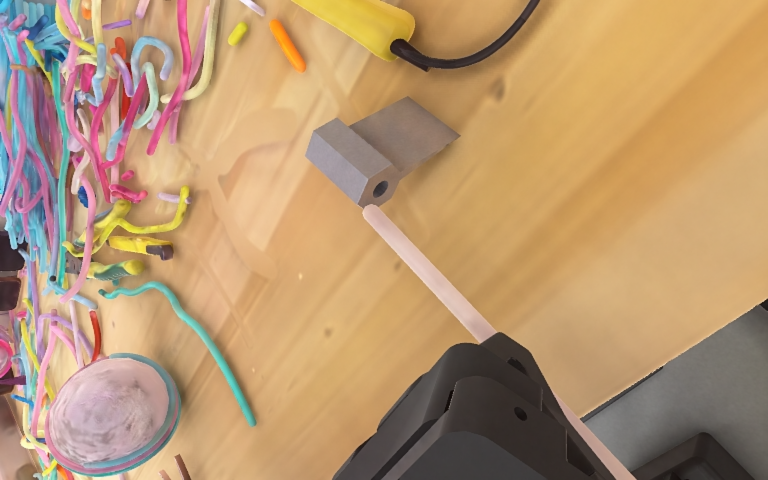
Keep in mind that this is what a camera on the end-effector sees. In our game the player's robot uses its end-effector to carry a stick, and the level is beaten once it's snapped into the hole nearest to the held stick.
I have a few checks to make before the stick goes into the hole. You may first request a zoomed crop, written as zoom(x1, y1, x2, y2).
zoom(300, 160, 410, 270)
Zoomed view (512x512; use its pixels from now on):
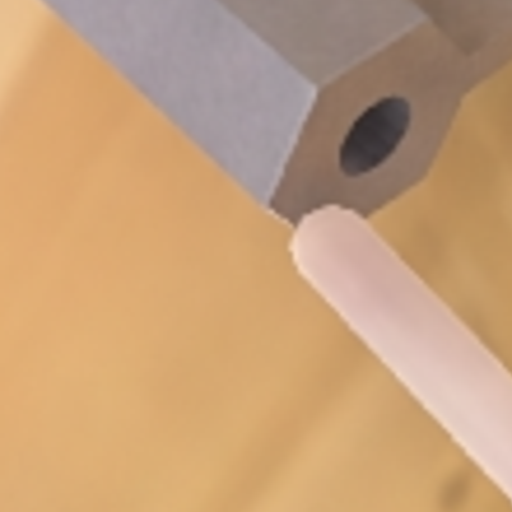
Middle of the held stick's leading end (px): (309, 221)
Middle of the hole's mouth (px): (375, 136)
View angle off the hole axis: 60°
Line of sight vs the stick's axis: 62°
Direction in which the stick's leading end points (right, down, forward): [-0.62, -0.67, 0.41]
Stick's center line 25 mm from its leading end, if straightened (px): (487, 386)
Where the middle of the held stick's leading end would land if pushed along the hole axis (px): (280, 195)
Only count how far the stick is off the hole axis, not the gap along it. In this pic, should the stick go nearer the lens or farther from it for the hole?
Farther
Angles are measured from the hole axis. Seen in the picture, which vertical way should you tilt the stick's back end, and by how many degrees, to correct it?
Up, 4°
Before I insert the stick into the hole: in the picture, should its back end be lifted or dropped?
Lifted
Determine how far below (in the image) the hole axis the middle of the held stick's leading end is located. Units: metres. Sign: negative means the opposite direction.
0.0104
